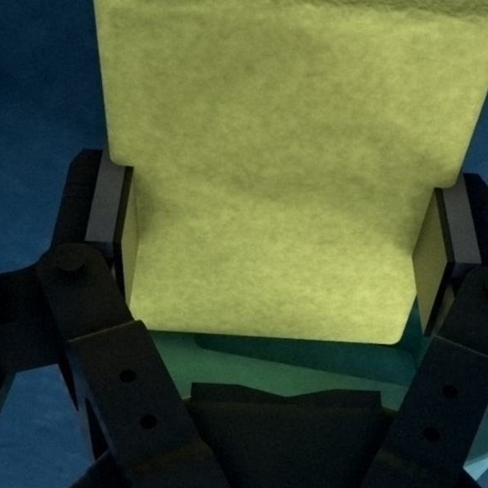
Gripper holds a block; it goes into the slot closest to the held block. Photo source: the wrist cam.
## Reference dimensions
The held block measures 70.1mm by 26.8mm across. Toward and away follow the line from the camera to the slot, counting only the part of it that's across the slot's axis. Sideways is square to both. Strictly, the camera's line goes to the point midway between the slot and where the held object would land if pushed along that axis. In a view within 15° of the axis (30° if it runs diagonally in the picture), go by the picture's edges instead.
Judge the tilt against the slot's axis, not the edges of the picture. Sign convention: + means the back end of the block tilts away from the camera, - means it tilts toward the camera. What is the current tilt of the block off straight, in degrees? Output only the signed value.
-8
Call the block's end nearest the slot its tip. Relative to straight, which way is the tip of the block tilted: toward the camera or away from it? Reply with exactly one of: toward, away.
away
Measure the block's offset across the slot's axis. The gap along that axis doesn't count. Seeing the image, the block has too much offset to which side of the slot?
The left
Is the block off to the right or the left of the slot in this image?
The left
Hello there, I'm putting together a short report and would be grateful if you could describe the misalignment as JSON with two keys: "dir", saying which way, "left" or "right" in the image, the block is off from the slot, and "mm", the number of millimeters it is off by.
{"dir": "left", "mm": 18}
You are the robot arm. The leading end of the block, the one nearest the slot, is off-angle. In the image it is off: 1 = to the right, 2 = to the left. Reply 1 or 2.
1
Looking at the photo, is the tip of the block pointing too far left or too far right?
It's pointing too far right.
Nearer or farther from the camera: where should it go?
farther
